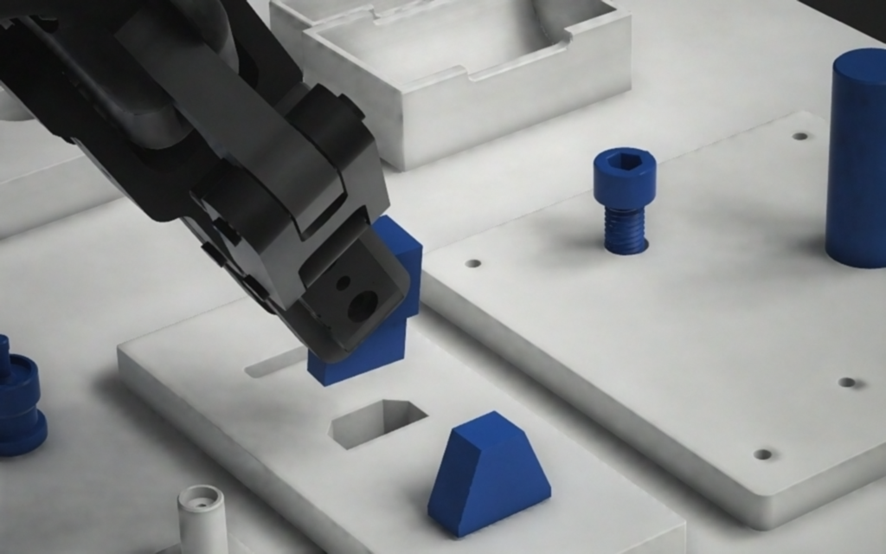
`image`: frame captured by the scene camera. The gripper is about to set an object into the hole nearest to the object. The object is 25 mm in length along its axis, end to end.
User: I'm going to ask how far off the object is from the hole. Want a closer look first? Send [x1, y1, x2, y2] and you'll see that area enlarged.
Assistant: [230, 274, 510, 554]
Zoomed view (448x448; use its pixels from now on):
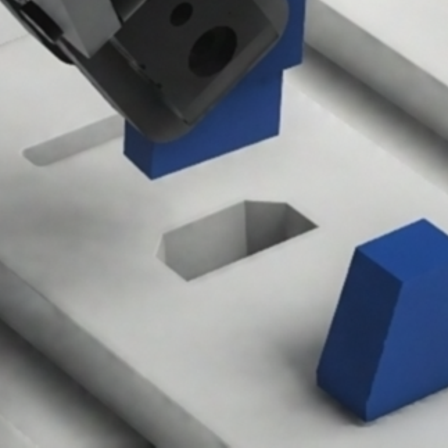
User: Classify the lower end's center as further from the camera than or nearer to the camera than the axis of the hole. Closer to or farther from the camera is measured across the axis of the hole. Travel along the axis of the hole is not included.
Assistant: nearer
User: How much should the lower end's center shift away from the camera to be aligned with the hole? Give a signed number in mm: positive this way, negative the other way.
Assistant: 4.0
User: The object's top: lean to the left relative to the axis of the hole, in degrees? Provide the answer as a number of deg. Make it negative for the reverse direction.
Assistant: -5
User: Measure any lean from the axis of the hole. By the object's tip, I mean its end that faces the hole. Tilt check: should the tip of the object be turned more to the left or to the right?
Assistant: right
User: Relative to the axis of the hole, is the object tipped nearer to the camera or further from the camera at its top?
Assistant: nearer
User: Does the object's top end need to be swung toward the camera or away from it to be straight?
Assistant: The top end needs to be swung away from the camera.
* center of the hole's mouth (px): (228,234)
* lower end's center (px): (193,137)
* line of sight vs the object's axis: 54°
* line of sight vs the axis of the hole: 57°
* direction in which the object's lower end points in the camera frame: [-0.06, 0.83, 0.56]
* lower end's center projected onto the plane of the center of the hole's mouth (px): (199,254)
